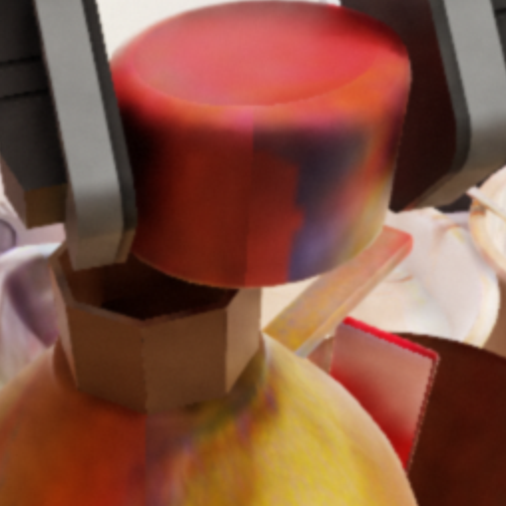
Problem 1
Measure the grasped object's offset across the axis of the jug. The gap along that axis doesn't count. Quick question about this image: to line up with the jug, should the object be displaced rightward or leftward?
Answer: It should be displaced leftward.
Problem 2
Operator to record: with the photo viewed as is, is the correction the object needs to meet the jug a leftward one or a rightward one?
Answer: Leftward
